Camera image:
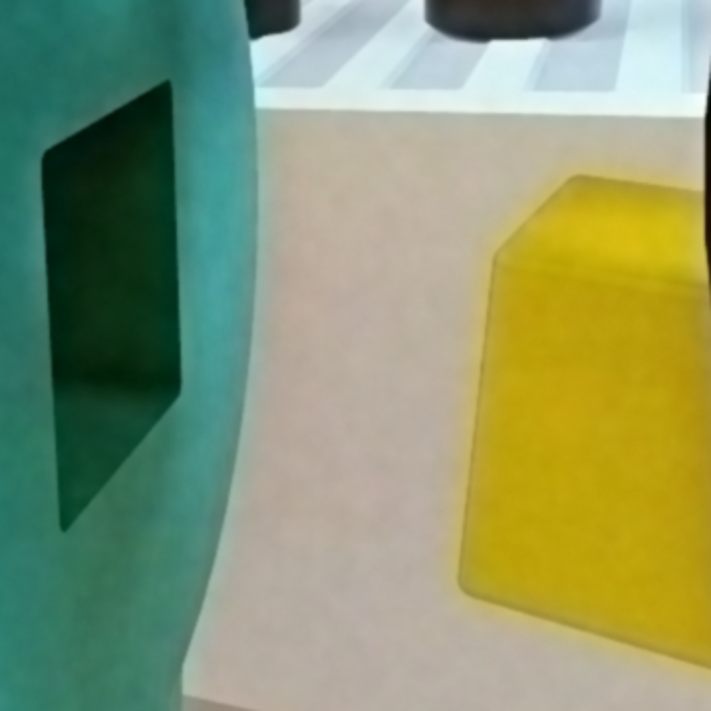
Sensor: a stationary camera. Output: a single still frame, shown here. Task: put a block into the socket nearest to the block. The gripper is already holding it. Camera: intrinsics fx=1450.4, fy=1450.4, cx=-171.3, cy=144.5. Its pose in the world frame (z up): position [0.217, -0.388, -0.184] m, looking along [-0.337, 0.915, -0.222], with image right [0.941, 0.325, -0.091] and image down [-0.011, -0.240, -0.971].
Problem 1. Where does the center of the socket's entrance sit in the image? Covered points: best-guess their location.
(120, 289)
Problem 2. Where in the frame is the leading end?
(514, 369)
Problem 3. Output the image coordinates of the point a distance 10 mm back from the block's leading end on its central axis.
(651, 398)
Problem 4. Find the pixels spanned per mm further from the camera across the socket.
3.6
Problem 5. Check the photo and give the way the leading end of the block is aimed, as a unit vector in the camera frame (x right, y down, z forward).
[-0.80, -0.14, 0.58]
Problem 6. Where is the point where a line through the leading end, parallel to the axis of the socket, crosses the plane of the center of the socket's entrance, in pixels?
(122, 328)
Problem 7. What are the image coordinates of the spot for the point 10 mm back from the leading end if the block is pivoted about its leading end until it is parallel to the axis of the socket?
(653, 384)
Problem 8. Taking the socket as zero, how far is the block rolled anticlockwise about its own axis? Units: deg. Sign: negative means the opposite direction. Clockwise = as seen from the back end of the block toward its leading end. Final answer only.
-1.6
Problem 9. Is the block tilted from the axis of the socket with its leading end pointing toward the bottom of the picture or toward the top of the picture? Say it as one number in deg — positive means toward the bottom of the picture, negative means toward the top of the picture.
-6.4
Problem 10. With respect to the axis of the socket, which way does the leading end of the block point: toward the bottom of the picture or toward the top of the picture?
Up
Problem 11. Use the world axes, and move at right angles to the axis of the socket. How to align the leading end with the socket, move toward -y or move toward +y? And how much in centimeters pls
0.0 cm
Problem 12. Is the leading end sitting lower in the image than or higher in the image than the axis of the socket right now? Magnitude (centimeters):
Lower, 0.4 cm
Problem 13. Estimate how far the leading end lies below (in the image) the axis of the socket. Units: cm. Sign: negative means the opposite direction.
0.4
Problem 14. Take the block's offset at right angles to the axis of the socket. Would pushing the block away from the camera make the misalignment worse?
Yes
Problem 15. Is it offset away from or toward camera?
Away
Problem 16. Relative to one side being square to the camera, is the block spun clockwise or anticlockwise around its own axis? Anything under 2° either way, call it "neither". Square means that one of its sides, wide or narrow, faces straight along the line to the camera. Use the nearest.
Anticlockwise
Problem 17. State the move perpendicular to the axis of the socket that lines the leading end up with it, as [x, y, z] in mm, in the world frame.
[0.0, 0.0, 3.9]
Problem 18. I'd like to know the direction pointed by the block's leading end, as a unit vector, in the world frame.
[-0.95, 0.30, 0.08]
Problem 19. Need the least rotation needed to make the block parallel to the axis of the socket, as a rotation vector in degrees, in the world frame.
[-1, -4, 6]
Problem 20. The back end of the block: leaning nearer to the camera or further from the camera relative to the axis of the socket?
Nearer
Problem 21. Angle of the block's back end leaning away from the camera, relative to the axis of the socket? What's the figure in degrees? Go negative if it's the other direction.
-4.3
